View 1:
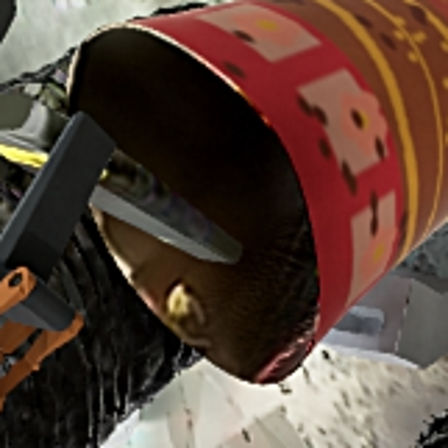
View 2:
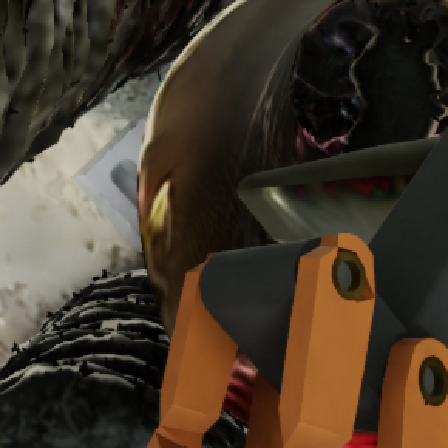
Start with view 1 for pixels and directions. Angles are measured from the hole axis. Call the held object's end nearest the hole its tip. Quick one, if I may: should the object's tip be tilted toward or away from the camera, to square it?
Toward
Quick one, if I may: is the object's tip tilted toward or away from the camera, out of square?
Away
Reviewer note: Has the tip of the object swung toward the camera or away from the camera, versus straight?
The tip has swung 4° away from the camera.
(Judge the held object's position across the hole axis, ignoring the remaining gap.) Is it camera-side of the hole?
Yes.
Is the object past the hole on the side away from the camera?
No
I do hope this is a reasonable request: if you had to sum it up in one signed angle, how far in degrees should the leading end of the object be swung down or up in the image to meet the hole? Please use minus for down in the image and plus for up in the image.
+4°
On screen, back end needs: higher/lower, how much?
Lower, 4°
